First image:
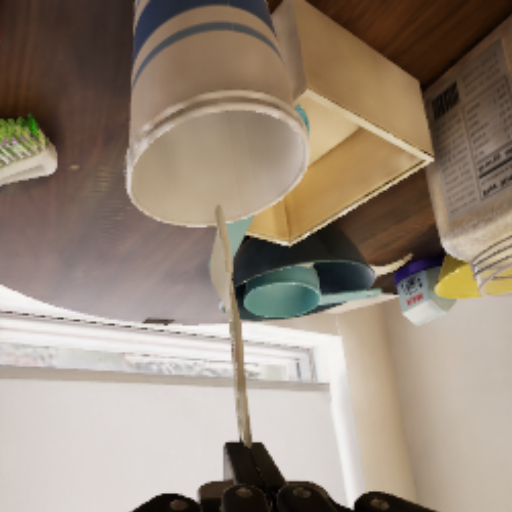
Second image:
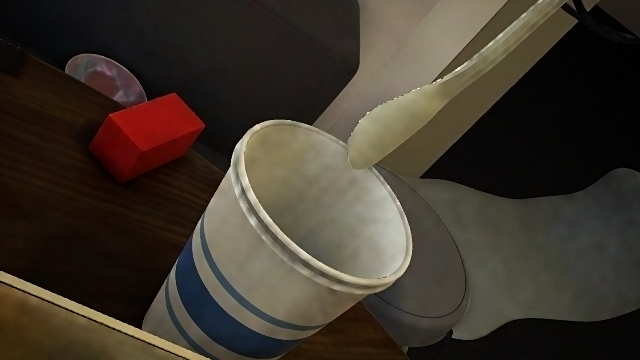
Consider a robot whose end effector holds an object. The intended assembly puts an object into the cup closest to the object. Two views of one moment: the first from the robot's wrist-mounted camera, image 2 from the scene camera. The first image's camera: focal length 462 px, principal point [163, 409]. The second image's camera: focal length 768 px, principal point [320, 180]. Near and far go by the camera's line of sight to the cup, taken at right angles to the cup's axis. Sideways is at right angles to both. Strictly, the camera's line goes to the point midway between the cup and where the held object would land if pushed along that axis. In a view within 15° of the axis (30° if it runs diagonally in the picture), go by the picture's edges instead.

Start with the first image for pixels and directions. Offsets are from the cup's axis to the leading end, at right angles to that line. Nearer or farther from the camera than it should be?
farther
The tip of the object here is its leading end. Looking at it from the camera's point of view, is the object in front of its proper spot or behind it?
behind
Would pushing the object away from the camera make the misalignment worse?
Yes
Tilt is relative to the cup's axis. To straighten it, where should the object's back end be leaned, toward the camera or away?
It should be leaned away from the camera.
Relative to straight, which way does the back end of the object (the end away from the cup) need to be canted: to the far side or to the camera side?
Far side
